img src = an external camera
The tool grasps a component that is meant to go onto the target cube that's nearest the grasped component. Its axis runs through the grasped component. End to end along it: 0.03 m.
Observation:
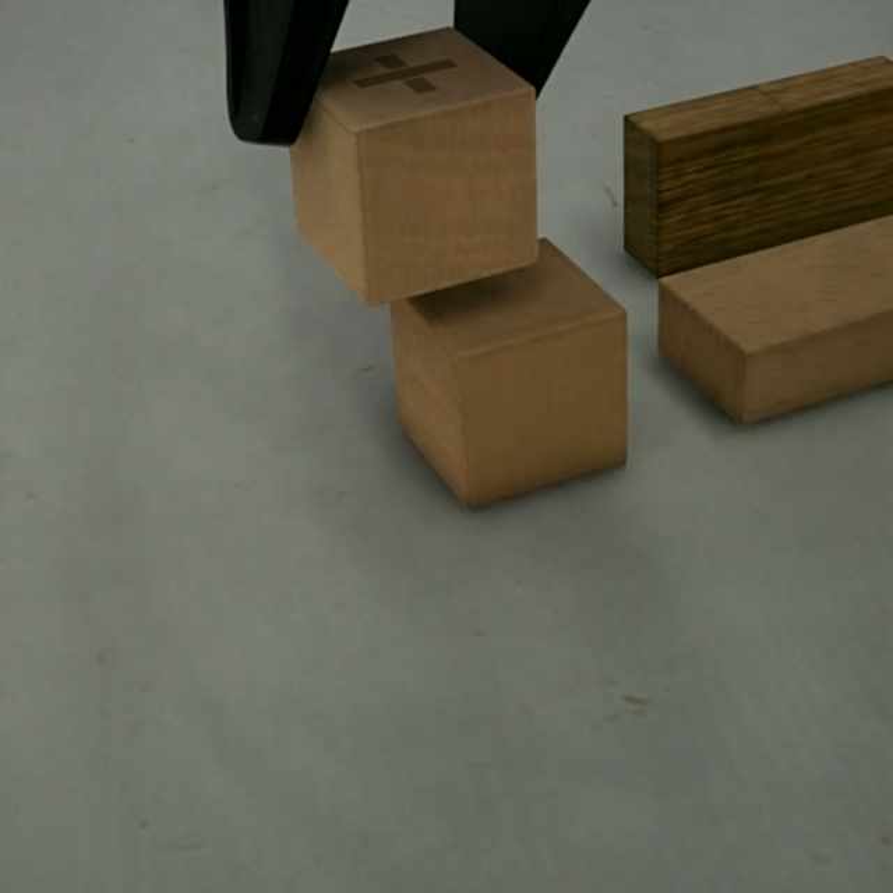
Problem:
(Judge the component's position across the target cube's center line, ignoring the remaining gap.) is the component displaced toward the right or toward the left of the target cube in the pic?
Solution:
toward the left
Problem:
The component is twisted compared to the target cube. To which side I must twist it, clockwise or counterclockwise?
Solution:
Clockwise
